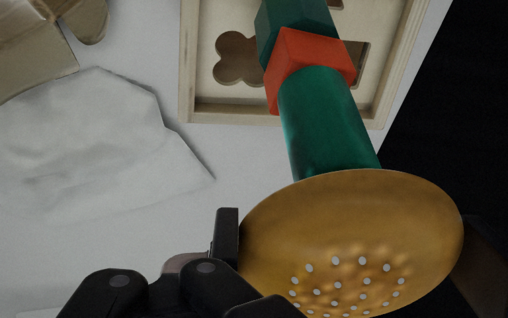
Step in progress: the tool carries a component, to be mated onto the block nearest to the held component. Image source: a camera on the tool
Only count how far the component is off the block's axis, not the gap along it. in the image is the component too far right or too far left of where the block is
too far left

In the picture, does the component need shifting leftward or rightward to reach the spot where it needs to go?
It needs shifting rightward.

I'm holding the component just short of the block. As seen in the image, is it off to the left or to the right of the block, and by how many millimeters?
To the left, 4 mm

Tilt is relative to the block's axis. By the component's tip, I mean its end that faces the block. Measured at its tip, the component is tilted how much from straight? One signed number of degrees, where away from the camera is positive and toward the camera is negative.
-5°

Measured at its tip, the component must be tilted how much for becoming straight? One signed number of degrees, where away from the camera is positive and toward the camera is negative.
+5°

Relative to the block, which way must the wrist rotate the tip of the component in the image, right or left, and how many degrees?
Left, 4 degrees

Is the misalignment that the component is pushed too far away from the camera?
Yes

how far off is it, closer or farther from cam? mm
farther, 3 mm

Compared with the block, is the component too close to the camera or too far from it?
Too far
